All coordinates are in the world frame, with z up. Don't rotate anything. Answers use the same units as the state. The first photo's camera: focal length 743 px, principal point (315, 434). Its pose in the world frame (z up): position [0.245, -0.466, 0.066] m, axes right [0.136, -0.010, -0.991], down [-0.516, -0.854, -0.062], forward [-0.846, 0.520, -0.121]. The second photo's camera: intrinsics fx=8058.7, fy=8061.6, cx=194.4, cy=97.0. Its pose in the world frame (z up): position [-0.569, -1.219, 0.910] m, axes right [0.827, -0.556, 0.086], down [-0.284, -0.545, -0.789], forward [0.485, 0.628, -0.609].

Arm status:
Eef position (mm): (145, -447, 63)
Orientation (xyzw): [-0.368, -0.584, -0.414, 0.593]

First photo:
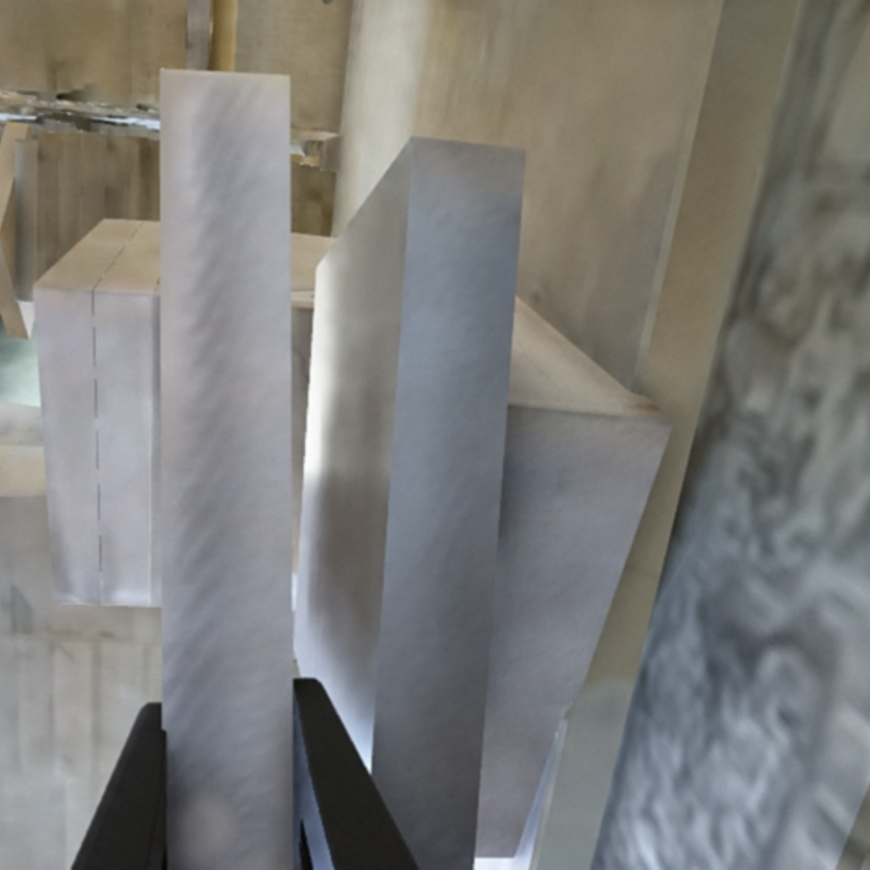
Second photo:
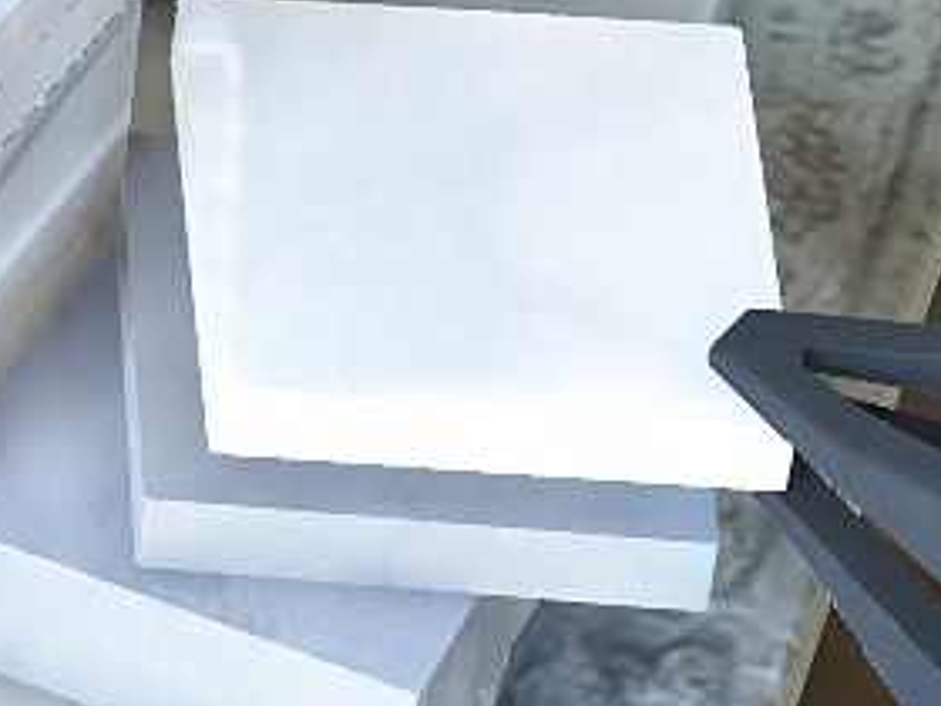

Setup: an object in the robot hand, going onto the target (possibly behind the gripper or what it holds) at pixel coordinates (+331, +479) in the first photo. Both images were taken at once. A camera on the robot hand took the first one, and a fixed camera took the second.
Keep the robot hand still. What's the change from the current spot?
(0, 0, 0)

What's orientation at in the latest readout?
[-0.368, -0.584, -0.414, 0.593]
